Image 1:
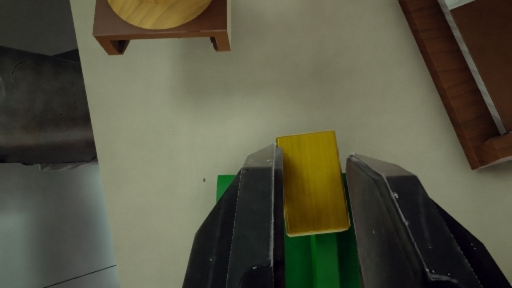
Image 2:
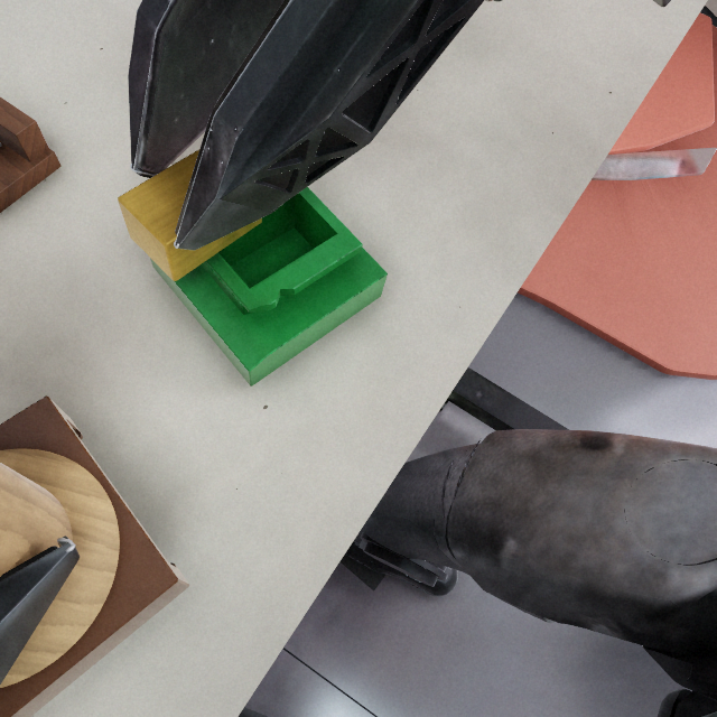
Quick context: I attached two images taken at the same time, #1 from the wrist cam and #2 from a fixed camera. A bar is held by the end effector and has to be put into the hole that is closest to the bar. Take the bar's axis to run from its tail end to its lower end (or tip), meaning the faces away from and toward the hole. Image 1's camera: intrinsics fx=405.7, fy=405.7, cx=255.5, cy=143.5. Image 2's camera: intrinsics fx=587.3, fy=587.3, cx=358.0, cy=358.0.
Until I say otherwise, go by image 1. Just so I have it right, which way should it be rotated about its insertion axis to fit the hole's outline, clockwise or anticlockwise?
Clockwise
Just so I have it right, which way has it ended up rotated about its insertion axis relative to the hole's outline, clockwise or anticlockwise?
Anticlockwise
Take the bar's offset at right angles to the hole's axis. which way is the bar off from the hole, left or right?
right
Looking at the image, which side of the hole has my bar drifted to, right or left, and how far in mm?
Right, 6.6 mm
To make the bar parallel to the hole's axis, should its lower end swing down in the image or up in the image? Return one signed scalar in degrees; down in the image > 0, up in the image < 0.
1.2
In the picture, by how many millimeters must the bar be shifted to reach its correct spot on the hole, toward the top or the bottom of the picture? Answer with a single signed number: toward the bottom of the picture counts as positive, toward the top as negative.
+16.4 mm
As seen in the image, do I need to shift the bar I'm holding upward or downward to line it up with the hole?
downward
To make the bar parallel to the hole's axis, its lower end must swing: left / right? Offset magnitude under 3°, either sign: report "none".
none
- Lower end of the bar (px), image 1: (308,188)
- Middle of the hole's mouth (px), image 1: (286,247)
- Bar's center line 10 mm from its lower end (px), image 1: (310,183)
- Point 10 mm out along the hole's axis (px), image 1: (287,246)
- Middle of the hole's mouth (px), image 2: (273,236)
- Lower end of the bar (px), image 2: (198,230)
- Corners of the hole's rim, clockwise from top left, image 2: (206,239), (295,188), (338,233), (249,289)
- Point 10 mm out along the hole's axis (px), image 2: (273,210)
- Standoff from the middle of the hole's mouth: 8.1 mm
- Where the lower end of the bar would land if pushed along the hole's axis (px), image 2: (202,250)
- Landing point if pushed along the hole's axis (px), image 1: (306,192)
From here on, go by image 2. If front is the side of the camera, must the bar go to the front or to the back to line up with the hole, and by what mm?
To the back, 2.5 mm.
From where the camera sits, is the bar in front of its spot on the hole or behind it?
in front
